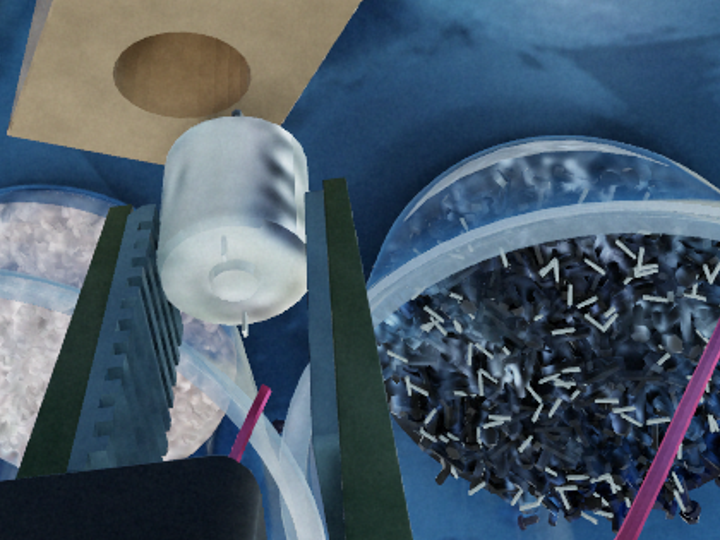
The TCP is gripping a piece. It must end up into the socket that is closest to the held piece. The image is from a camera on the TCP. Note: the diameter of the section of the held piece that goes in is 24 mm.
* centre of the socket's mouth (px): [182, 77]
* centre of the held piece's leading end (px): [237, 112]
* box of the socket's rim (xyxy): [112, 31, 251, 118]
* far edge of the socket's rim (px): [182, 118]
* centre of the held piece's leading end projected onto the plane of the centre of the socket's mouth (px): [237, 83]
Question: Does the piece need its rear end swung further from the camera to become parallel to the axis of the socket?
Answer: yes
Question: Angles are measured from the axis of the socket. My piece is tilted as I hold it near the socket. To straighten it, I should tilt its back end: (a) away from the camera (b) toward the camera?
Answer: a
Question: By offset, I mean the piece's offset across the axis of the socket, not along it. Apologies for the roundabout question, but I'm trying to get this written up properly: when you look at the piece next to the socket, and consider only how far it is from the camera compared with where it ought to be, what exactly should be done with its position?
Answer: Move it closer to the camera
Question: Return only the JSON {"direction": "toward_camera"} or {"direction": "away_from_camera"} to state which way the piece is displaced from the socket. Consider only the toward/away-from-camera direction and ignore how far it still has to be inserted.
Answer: {"direction": "away_from_camera"}
